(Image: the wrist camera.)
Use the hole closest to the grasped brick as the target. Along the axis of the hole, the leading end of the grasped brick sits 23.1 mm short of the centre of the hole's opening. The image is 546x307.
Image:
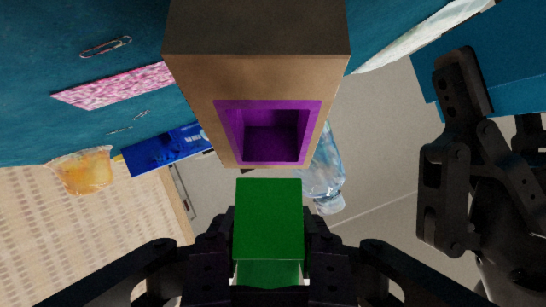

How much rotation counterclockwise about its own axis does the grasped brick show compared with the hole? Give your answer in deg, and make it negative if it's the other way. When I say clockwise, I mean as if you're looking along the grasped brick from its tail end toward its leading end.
-2

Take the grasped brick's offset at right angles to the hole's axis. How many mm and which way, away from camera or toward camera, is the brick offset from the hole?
20 mm away from the camera.

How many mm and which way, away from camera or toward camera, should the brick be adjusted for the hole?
20 mm toward the camera.

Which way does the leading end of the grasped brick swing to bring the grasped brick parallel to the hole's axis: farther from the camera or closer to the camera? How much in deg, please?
0 deg

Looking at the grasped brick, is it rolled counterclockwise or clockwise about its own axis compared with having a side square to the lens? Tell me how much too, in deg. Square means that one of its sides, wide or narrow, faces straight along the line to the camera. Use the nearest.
0 deg

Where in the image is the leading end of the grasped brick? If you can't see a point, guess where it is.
(268, 192)

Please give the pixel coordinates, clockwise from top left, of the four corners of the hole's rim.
(224, 109), (310, 109), (297, 161), (242, 161)

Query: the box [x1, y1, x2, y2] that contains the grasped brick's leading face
[236, 177, 301, 202]

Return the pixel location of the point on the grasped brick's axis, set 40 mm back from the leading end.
(268, 268)

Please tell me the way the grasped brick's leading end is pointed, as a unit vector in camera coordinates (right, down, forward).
[0.00, -0.93, 0.36]

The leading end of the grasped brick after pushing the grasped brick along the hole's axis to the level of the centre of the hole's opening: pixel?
(269, 154)

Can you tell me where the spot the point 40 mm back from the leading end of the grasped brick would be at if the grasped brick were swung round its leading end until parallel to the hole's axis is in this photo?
(267, 268)
